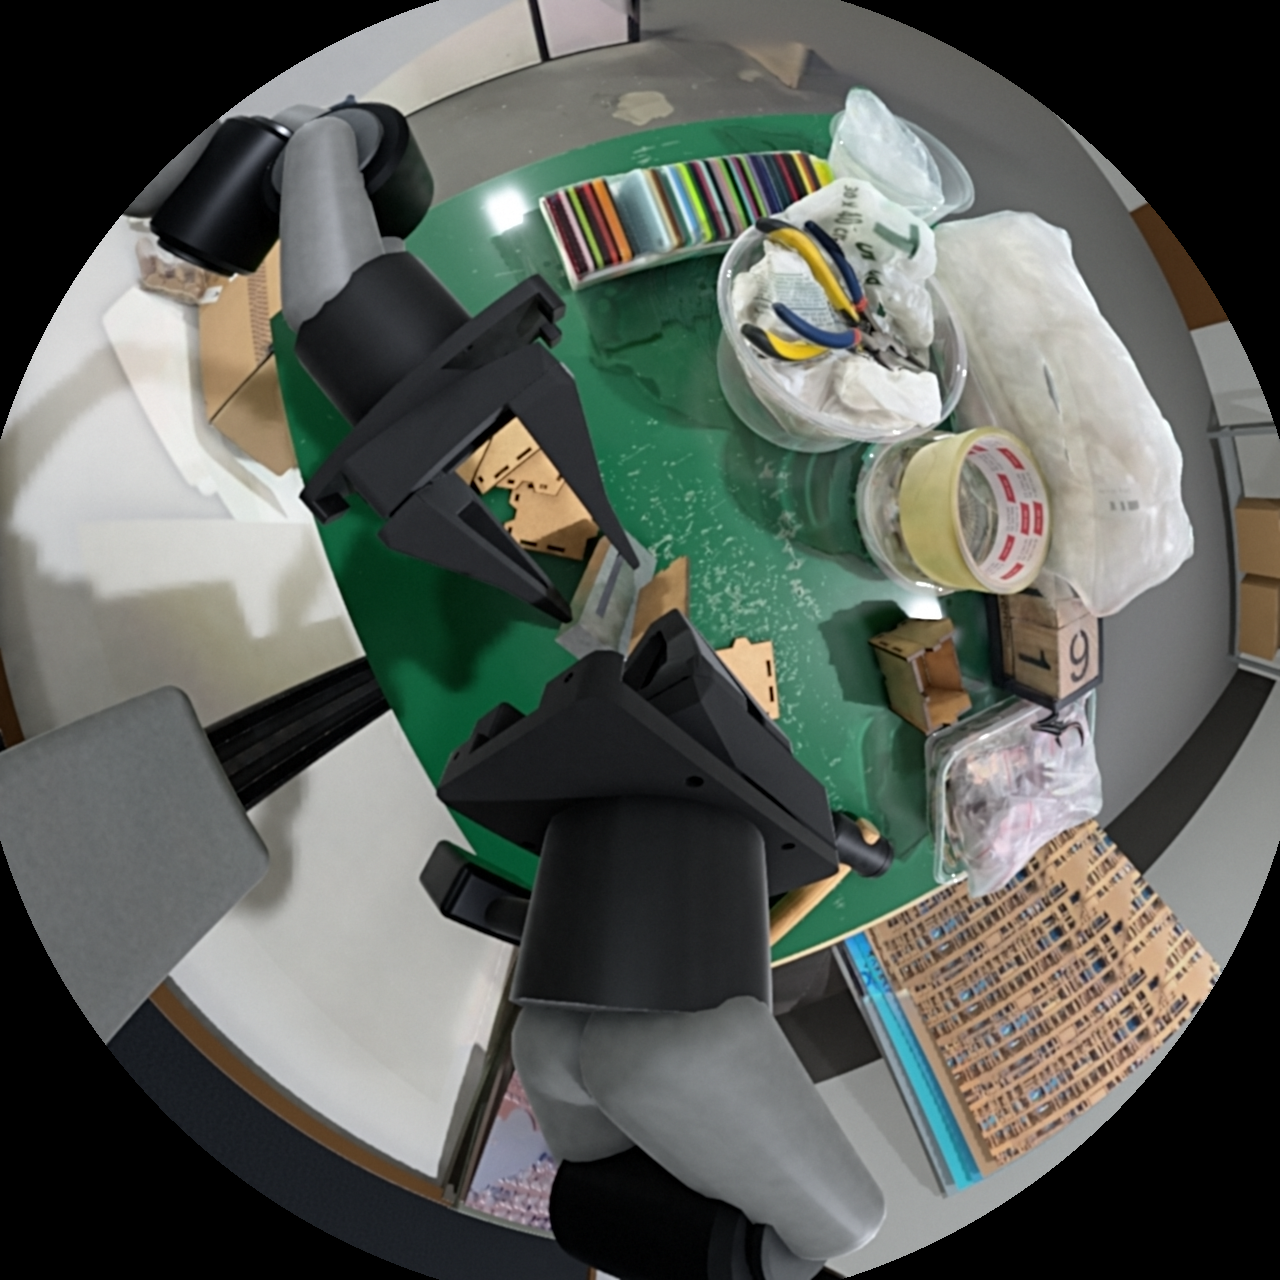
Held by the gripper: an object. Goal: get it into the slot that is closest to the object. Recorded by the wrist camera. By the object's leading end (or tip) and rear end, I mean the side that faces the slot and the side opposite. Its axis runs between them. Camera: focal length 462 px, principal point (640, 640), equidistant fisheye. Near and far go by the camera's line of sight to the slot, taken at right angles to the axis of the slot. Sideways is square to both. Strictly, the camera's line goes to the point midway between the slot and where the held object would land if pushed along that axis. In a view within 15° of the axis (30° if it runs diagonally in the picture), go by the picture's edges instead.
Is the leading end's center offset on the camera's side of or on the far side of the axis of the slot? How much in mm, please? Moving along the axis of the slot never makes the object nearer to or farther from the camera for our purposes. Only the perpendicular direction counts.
camera's side, 17.2 mm
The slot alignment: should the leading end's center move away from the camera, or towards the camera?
away
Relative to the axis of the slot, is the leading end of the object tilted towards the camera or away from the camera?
towards
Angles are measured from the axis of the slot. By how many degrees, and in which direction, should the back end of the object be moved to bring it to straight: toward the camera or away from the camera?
5°, toward the camera
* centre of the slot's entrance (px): (613, 577)
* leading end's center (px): (635, 623)
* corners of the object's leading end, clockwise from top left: (639, 589), (642, 593), (631, 663), (627, 659)
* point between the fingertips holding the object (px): (669, 620)
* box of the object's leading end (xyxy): [627, 589, 642, 663]
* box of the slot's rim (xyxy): [595, 543, 627, 619]
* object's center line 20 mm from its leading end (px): (668, 600)
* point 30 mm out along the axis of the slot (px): (655, 544)
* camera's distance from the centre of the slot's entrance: 23.2 cm
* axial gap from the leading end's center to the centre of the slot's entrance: 6.5 mm
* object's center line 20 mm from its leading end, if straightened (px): (667, 602)
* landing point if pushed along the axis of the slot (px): (626, 629)
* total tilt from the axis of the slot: 6°
